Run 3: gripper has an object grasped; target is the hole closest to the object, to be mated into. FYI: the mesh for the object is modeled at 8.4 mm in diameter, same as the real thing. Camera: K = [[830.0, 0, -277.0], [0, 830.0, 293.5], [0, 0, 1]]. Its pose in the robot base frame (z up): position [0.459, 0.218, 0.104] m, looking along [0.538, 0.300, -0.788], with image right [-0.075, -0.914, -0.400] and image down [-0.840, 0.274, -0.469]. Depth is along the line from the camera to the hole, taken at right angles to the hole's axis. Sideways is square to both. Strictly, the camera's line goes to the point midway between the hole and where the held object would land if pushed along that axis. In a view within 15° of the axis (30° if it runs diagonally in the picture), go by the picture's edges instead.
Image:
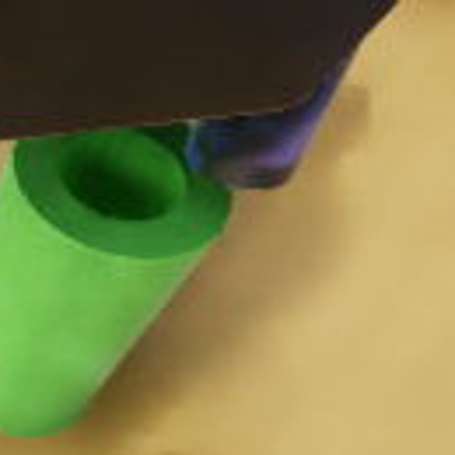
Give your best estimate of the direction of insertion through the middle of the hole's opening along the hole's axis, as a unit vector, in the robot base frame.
[0.00, 0.37, -0.93]
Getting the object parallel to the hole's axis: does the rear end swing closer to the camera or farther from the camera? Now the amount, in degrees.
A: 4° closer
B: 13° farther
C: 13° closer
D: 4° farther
C
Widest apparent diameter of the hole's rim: 131 px
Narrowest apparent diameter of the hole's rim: 89 px
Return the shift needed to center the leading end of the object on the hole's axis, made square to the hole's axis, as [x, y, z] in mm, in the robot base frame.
[2.2, 7.8, 3.1]
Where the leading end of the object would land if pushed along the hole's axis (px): (222, 184)
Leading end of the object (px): (236, 165)
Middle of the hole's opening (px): (120, 172)
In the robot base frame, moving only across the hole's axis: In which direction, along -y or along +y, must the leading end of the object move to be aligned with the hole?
+y
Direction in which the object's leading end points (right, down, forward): [0.03, 0.74, 0.67]
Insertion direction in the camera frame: [0.03, 0.54, 0.84]
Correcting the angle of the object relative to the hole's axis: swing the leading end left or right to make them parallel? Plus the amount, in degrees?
Left, 9°
